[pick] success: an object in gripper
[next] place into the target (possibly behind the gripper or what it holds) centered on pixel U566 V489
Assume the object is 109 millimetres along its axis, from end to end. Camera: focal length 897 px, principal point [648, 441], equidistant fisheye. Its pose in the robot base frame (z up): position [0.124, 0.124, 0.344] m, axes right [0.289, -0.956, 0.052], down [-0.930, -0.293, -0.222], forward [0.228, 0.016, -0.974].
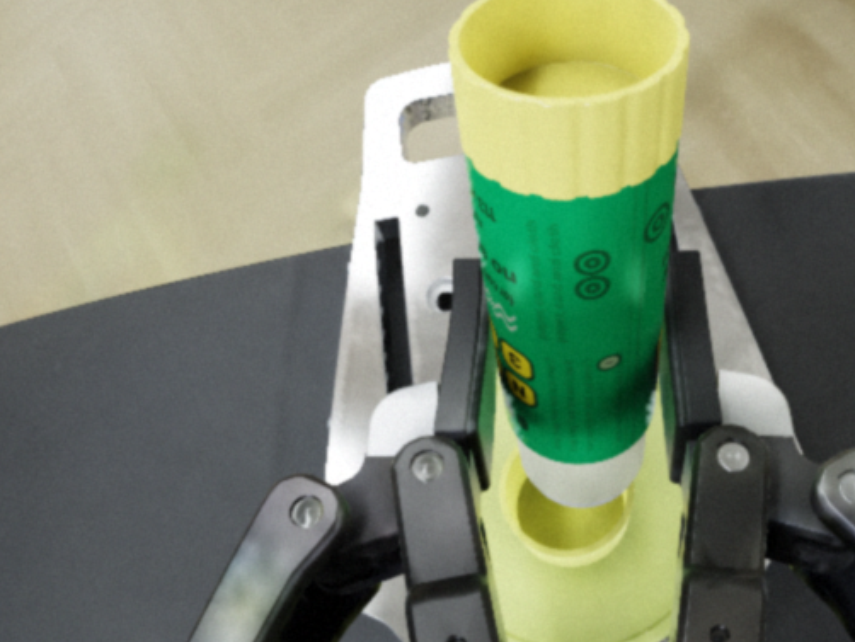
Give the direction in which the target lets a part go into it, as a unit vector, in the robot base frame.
[0.00, 0.00, -1.00]
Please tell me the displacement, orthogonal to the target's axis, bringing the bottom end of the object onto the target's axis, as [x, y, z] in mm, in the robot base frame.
[-6.6, 1.9, 0.0]
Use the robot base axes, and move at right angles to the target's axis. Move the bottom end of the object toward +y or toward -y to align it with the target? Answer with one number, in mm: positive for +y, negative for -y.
1.9
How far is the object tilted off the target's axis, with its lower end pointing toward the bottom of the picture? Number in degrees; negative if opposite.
17.2
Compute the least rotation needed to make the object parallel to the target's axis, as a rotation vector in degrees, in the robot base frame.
[5, -16, 0]
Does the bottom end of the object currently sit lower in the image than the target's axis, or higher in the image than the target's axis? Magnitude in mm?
Higher, 5.8 mm
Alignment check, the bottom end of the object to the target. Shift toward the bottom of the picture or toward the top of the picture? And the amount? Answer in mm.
Down, 5.8 mm
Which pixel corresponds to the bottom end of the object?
[582, 458]
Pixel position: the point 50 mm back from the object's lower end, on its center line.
[576, 319]
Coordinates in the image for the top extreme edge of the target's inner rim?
[567, 430]
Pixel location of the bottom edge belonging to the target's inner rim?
[565, 550]
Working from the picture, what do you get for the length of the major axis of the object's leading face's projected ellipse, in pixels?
112 px
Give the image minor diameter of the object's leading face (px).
98 px
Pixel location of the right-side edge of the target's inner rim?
[627, 490]
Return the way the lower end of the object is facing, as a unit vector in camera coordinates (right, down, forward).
[-0.04, 0.50, 0.86]
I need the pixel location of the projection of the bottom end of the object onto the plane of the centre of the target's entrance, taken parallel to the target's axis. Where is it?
[583, 464]
